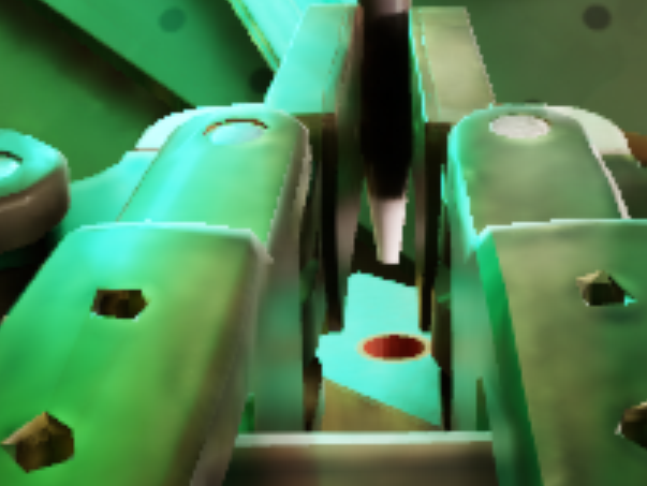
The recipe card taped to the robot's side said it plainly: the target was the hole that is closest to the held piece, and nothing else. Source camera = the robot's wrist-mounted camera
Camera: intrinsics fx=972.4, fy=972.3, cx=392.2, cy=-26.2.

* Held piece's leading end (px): (388, 262)
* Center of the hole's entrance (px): (394, 347)
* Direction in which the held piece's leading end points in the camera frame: [0.02, 1.00, -0.01]
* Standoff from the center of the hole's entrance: 10.8 mm
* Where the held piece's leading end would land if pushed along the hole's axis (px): (394, 347)
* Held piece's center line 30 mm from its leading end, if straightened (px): (370, 25)
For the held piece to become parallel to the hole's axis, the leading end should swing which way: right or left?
Right
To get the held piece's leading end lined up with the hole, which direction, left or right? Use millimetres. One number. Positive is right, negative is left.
-0.1
